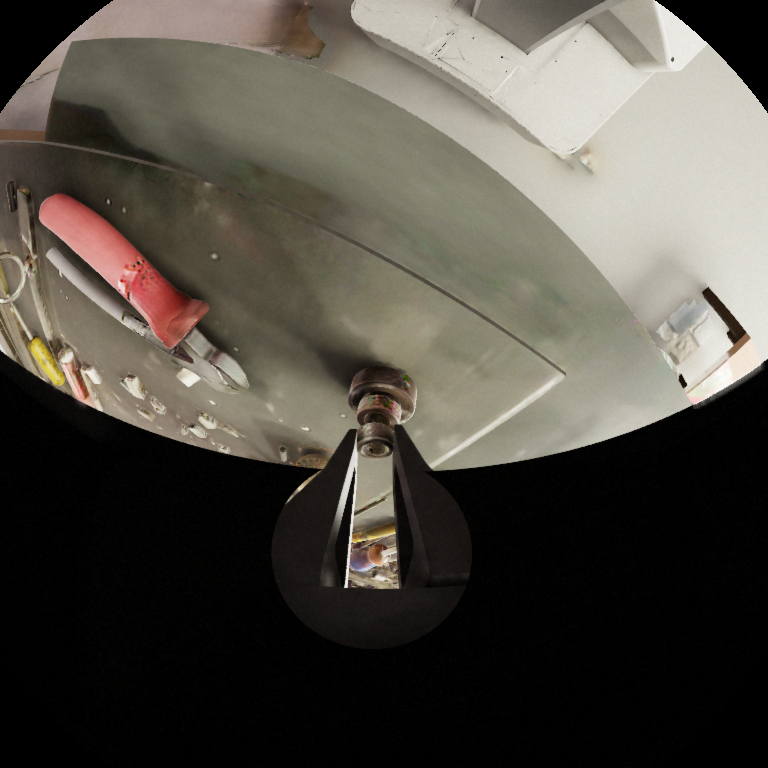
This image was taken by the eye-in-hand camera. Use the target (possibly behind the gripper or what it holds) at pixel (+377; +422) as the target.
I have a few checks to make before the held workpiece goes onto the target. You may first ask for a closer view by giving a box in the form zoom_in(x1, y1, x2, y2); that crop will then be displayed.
zoom_in(330, 380, 430, 480)
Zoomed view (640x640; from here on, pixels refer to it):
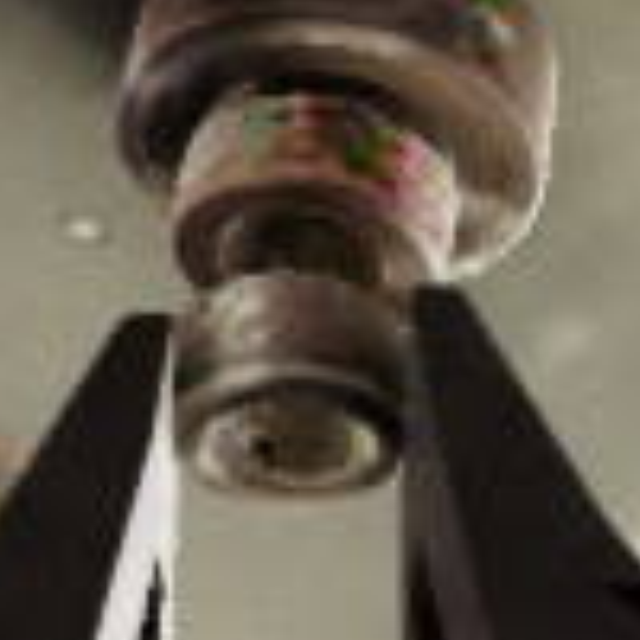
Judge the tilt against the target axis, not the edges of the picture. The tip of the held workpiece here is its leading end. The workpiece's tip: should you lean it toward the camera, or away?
toward
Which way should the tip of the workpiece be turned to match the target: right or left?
Right
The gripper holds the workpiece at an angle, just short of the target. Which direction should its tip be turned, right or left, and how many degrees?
Right, 9 degrees
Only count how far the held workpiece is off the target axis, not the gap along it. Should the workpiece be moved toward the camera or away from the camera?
toward the camera
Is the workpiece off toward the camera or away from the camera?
away from the camera
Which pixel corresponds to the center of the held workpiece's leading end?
(290, 338)
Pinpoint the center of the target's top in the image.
(302, 270)
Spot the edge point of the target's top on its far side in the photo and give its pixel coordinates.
(286, 345)
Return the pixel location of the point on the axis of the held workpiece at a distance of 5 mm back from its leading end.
(289, 400)
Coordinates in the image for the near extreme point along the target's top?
(320, 186)
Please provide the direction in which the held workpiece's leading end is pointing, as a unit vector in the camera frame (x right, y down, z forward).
[0.00, -0.72, 0.70]
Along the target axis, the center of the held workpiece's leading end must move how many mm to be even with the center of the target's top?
4.2 mm
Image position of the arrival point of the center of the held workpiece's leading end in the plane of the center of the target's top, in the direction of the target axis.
(301, 286)
